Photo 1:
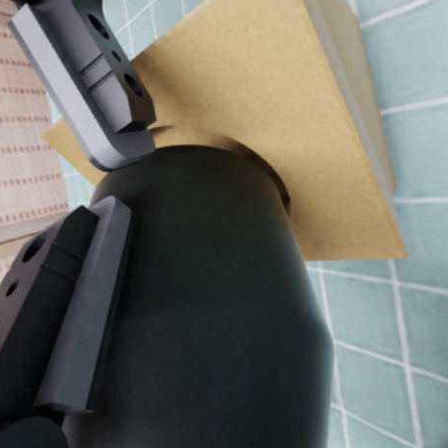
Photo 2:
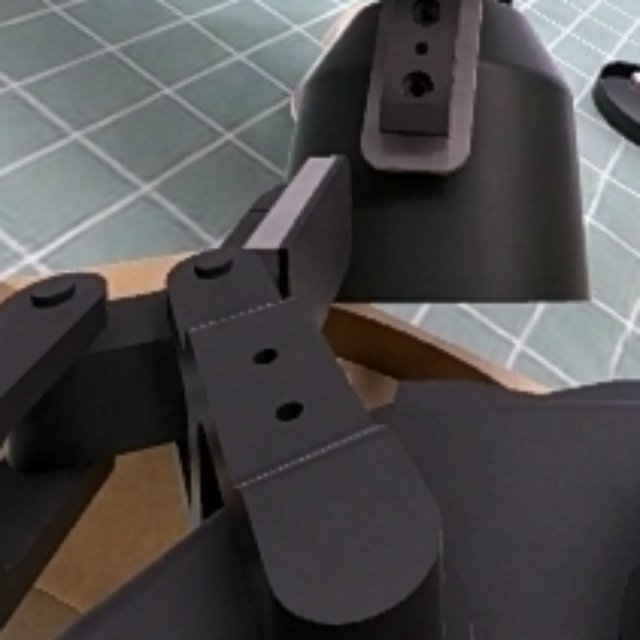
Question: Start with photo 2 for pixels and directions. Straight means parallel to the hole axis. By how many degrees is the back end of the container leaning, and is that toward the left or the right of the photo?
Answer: 22°, toward the left.
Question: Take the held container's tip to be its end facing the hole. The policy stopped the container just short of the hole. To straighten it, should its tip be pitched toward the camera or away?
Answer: Its tip should be pitched away from the camera.
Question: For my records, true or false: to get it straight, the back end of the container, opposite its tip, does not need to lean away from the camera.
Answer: True
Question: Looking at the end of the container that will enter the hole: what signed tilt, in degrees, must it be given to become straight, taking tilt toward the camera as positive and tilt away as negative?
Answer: -7°
